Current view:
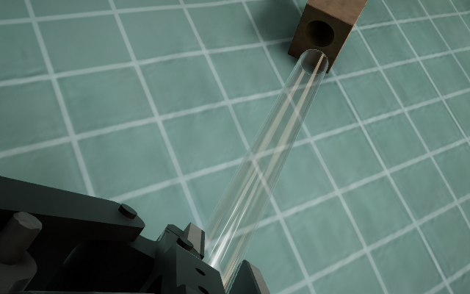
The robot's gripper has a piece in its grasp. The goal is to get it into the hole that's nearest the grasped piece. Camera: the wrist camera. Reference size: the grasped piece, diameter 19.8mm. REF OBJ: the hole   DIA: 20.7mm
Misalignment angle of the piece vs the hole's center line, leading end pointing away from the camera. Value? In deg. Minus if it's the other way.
13
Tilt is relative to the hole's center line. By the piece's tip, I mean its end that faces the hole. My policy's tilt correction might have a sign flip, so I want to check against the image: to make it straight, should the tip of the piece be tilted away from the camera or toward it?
The tip should be tilted toward the camera.
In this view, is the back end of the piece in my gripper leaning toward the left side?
No
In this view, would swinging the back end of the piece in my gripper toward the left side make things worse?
No
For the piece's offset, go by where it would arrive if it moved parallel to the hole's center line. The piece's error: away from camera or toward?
Away from the camera.
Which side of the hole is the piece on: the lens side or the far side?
the far side
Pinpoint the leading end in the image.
(313, 62)
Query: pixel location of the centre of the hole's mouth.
(319, 34)
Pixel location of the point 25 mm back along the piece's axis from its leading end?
(304, 80)
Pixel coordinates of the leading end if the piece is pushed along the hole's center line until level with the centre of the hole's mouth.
(321, 49)
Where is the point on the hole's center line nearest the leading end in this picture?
(311, 46)
